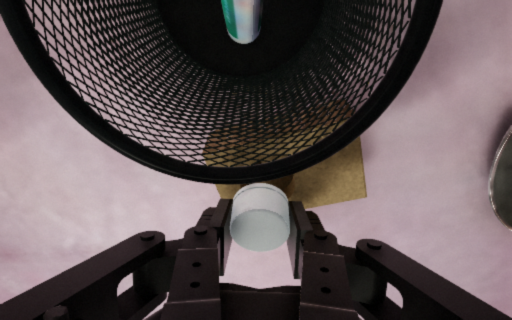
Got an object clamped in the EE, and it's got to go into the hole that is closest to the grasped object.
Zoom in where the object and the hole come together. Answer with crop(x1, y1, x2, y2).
crop(190, 130, 330, 270)
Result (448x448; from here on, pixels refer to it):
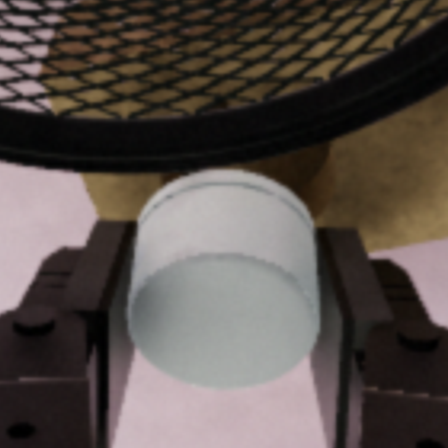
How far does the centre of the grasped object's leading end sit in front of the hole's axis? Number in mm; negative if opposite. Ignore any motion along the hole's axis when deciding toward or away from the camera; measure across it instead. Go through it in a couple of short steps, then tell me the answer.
Leading end at [225, 240], hole at [248, 174]
Gap along the axis ≈ 10.6 mm
Pushed straight in, it lands at [226, 201]
Its miss has a component of 26.8 px away from the viewer
Scale that way ≈ 4.67 px/mm
Offset = 26.8 / 4.67 = 5.7 mm
Answer: -5.7
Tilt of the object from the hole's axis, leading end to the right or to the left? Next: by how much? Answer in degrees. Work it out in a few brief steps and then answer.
Leading end at [225, 240]
10 mm back along its center line: [224, 283]
If it were straight, that would be at [224, 281]
The difference has a component of 0.1 px to the right
At about 6.4 px/mm, that's 0.1 / 6.4 = 0.0 mm
Its tail end leans asin(0.0 / 10) = 0° that way
Answer: 0°
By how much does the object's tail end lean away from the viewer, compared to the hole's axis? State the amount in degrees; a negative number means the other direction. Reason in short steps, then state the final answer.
If it were straight, the object would be seen about 40° from end-on
It's seen about 42° from end-on
Its tail end leans 42 - 40 = 2° away from the viewer, so its leading end points toward the viewer
Answer: 2
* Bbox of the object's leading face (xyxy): [136, 168, 315, 304]
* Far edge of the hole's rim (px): [246, 243]
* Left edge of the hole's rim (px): [160, 173]
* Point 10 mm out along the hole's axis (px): [248, 210]
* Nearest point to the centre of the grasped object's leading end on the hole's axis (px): [248, 213]
